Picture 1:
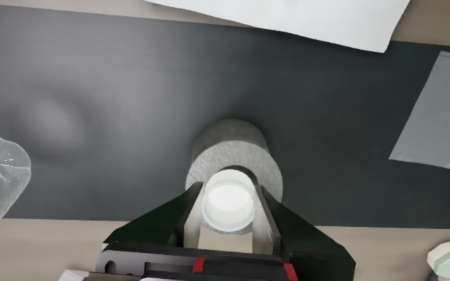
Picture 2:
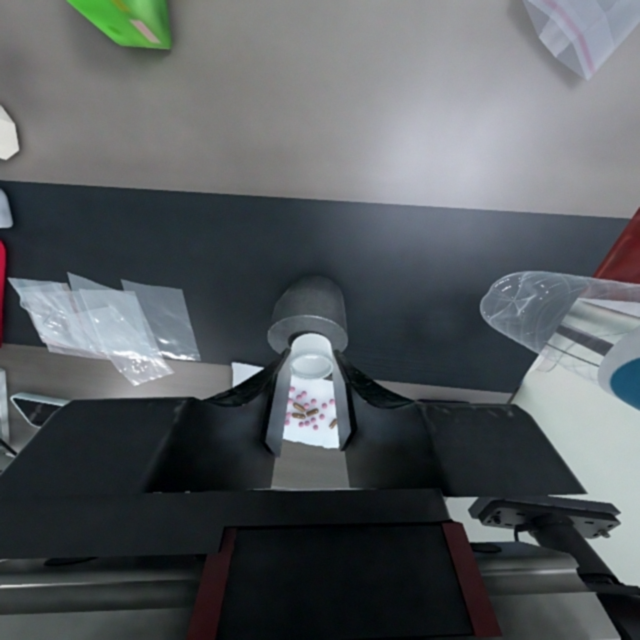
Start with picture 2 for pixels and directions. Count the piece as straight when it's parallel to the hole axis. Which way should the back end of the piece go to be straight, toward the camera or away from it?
Away from the camera, by 8.5°.

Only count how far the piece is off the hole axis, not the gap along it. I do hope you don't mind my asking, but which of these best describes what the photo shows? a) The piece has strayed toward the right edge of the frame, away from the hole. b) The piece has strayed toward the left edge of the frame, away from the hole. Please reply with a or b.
a

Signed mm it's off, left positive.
-3.0 mm
